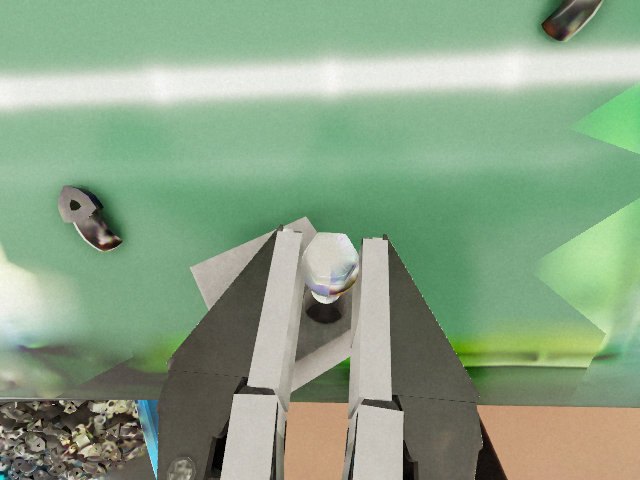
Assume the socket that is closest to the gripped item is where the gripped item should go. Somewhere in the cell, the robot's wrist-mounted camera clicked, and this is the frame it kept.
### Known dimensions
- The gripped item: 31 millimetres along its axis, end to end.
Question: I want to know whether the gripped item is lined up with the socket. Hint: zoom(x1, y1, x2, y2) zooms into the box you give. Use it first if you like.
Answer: zoom(240, 190, 420, 370)
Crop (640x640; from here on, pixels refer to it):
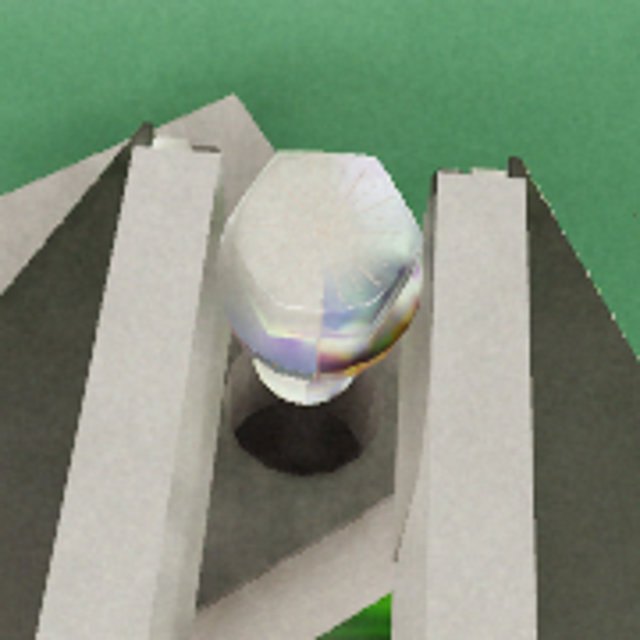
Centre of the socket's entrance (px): (304,398)
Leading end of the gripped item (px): (306,353)
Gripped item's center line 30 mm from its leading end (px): (323,234)
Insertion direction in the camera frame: [-0.05, 0.55, 0.83]
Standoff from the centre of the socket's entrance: 11 mm
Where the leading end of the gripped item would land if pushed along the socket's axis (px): (300,400)
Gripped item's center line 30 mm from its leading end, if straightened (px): (332,165)
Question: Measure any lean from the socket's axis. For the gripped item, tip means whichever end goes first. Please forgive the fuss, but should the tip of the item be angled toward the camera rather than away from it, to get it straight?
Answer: Yes
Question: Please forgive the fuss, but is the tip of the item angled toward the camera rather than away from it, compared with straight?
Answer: No
